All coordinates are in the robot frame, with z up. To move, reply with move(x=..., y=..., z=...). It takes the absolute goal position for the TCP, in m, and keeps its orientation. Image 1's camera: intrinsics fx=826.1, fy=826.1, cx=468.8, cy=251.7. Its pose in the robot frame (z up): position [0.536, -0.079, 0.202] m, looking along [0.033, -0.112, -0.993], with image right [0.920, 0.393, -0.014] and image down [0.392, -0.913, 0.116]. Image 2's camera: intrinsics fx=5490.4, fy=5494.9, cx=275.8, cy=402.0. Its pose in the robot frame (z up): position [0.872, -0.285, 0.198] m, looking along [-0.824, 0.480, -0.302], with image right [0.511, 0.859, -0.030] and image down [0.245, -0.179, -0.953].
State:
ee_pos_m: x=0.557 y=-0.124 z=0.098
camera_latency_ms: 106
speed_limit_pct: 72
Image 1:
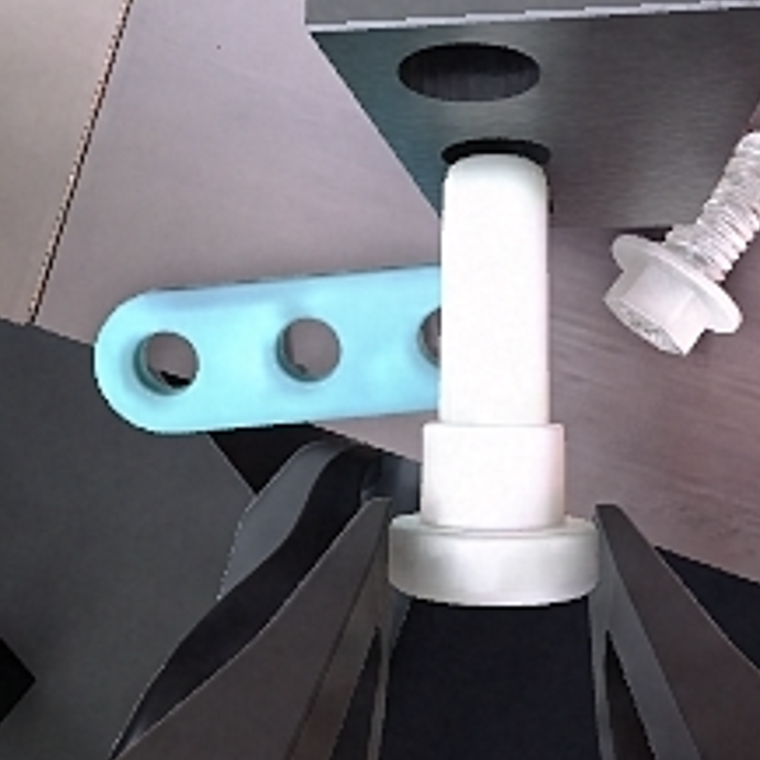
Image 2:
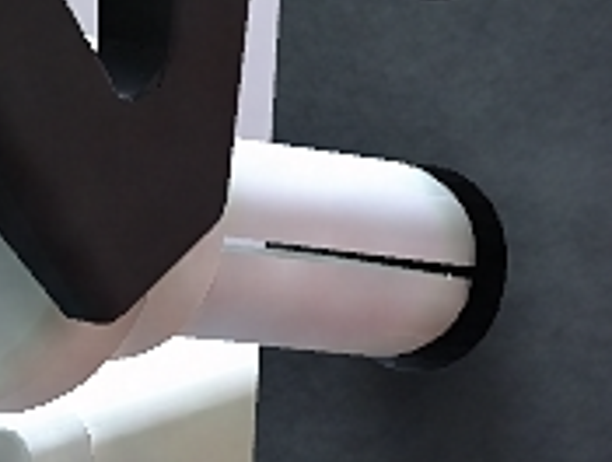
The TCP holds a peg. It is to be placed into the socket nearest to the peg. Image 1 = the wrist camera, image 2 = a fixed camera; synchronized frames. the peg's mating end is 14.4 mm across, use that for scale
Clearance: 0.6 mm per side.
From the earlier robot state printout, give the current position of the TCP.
x=0.557 y=-0.124 z=0.098
